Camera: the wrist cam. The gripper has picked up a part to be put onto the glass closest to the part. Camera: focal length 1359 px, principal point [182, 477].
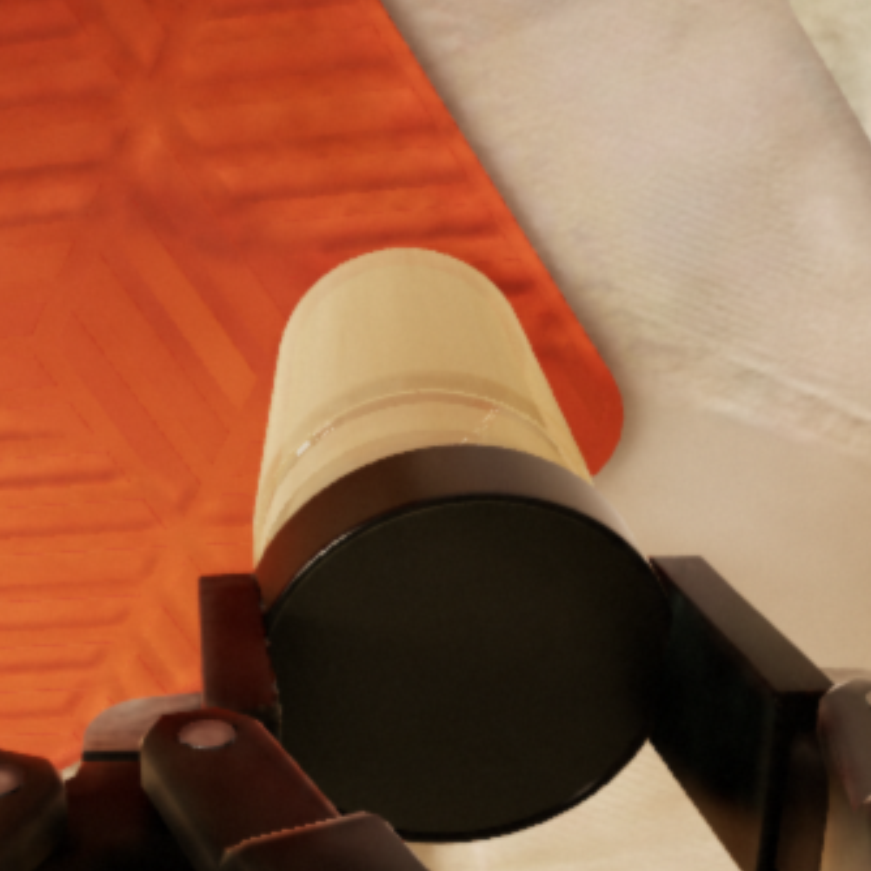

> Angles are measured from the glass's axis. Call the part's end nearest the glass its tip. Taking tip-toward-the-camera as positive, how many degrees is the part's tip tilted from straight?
7.5 degrees
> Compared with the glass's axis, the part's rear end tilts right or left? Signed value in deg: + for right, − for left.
+6.2
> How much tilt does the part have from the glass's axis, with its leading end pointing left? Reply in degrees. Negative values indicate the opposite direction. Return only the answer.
+6.2
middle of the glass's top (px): [431, 594]
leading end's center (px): [442, 624]
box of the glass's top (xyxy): [255, 429, 612, 744]
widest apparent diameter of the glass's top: 357 px
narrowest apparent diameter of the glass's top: 312 px
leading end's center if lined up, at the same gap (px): [435, 622]
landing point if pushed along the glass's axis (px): [438, 596]
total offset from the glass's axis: 1 mm
